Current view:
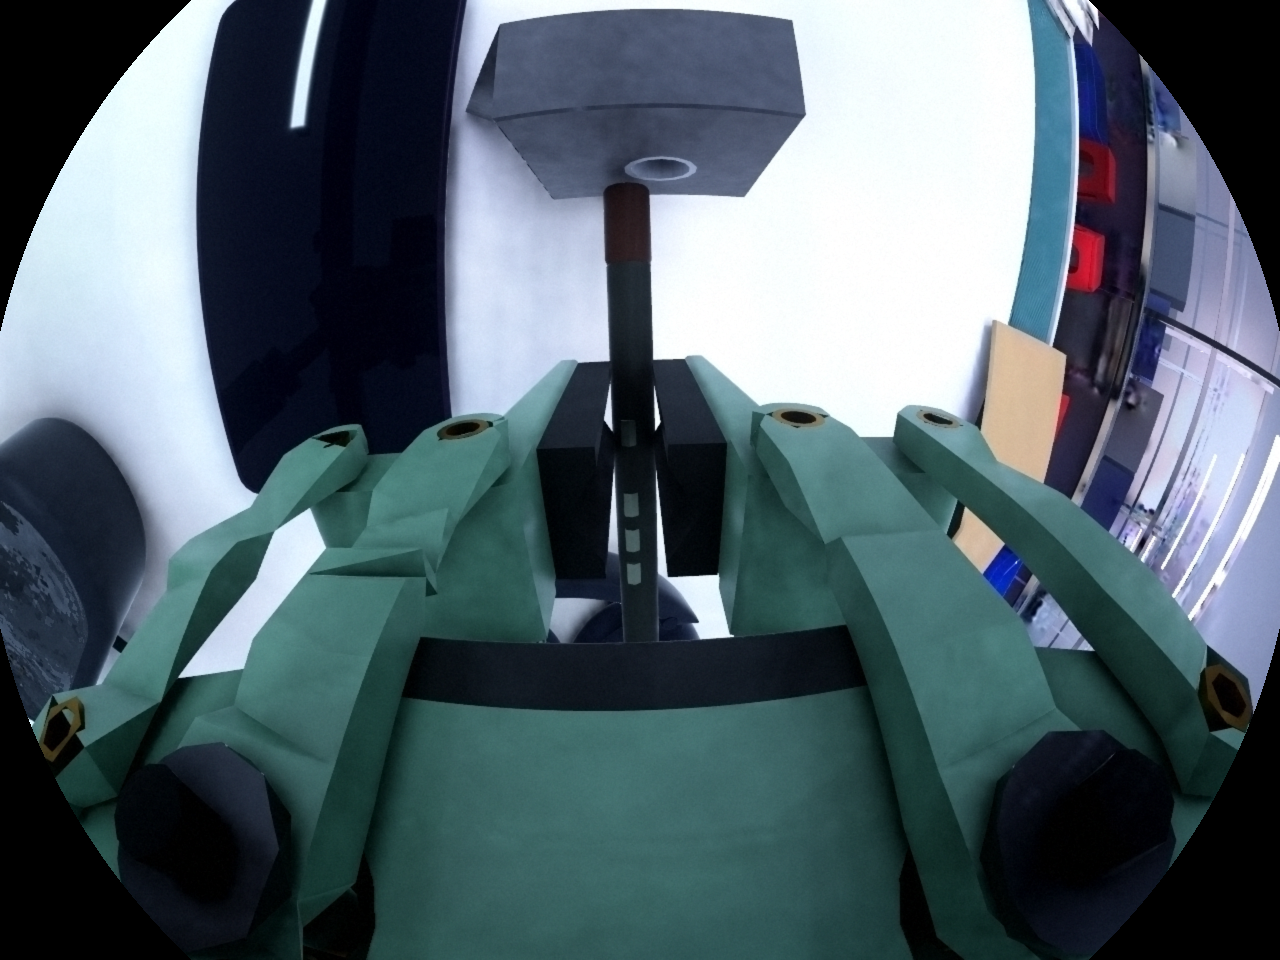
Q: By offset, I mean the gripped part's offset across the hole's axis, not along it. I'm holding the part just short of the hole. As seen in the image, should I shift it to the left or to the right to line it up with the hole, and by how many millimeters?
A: To the right, 8 mm
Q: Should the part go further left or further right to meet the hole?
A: right
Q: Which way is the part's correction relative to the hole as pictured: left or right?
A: Right
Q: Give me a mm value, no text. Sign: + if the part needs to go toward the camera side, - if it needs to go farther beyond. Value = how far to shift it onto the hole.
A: 6
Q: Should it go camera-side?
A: Yes.
